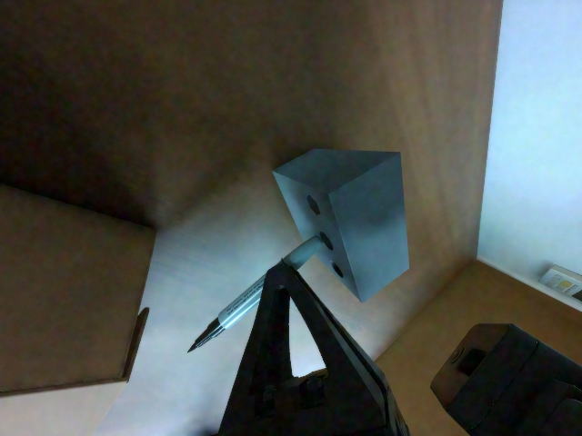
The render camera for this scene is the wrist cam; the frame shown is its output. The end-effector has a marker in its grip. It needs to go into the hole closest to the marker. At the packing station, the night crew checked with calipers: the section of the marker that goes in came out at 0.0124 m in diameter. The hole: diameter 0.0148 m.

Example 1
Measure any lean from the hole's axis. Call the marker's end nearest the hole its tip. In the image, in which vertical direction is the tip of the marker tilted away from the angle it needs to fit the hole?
Up
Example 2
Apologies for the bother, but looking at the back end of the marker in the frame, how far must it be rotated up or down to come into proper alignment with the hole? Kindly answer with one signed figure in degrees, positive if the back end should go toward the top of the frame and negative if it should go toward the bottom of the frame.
+8°
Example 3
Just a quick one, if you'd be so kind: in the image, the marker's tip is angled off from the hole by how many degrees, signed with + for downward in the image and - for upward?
-8°
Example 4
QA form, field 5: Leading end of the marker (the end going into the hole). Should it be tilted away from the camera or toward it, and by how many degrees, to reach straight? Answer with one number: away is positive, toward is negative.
14°
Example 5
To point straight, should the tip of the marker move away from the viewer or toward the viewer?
away
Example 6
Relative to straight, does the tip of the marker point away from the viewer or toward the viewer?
toward
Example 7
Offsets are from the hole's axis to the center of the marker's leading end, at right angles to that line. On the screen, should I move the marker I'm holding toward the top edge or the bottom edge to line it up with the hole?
bottom
